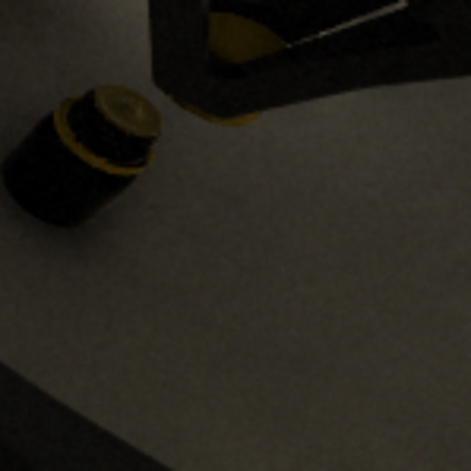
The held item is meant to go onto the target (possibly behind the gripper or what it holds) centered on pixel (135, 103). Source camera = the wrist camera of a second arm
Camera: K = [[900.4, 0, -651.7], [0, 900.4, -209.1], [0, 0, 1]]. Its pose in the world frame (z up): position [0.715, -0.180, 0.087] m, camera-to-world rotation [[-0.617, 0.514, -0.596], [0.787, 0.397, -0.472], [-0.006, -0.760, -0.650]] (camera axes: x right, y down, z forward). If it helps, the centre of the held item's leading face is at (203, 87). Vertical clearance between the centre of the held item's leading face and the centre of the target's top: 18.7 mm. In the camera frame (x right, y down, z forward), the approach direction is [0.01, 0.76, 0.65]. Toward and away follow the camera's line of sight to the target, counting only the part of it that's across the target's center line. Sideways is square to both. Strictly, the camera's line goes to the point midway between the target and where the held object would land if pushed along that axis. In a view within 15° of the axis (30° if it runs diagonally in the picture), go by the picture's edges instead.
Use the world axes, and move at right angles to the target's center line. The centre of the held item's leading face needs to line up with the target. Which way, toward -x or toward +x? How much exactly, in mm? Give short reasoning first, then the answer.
Move toward the bottom of the picture ≈ -7.0 mm, along [0.36, 0.93, 0.00]
Move away from the viewer ≈ 1.3 mm, along [-0.93, 0.36, 0.00]
x: -7.0 × 0.36 + 1.3 × -0.93 = -3.7 mm
Answer: 3.7 mm -x
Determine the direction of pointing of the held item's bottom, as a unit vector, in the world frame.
[0.01, 0.05, -1.00]
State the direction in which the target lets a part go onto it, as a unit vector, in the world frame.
[0.00, 0.00, -1.00]
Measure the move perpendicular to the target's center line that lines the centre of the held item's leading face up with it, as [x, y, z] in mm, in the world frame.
[-3.8, -6.1, 0.0]
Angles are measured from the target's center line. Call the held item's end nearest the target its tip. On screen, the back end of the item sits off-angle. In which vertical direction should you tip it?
Down
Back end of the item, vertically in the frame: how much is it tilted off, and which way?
3°, up
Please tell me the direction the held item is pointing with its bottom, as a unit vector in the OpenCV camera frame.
[0.04, 0.78, 0.62]
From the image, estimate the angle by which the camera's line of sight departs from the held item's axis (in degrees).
50
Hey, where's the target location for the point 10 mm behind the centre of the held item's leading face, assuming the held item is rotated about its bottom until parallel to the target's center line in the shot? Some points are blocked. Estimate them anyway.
(228, 65)
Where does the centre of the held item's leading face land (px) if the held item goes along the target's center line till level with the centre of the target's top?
(161, 126)
